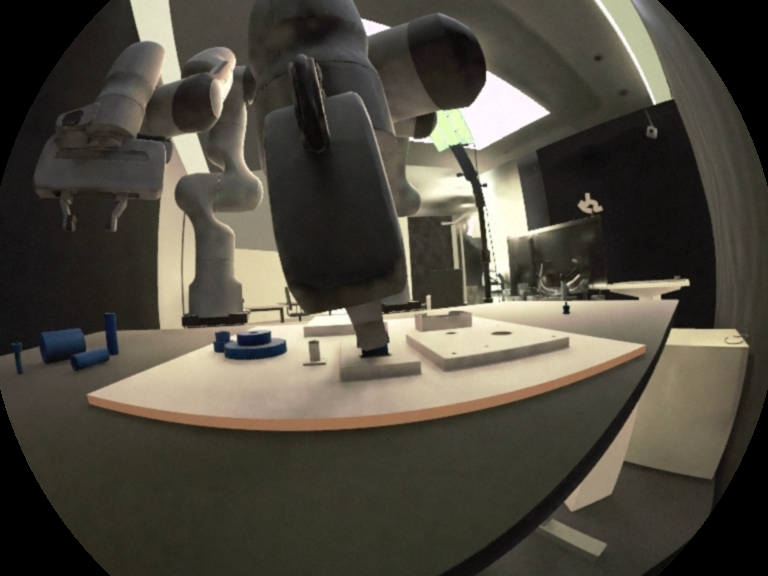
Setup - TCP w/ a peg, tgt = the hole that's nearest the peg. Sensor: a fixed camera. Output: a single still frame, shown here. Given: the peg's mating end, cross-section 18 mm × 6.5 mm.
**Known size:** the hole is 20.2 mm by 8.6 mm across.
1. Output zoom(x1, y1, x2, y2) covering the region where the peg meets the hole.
zoom(320, 310, 420, 410)
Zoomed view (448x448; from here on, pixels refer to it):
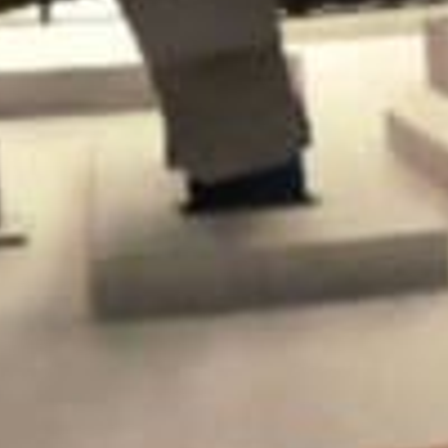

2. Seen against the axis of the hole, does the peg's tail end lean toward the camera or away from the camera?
Toward

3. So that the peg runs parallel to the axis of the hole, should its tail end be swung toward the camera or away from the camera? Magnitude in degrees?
Away, 11 degrees

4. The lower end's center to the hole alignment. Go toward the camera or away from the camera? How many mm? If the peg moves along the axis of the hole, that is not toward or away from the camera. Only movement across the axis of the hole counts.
Can't tell exactly from this view: probably between 10 mm toward and 3 mm away. I'd look again from closer, or from another side.
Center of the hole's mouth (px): [247, 204]
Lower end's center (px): [247, 196]
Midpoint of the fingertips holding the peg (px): [240, 134]
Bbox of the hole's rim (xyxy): [180, 193, 317, 216]
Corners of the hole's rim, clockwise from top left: [180, 203], [307, 193], [317, 205], [183, 216]
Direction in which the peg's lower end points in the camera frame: [0.08, 0.98, 0.18]
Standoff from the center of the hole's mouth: 1 mm
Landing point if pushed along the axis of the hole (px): [247, 204]
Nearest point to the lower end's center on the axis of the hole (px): [247, 196]
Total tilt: 11 degrees
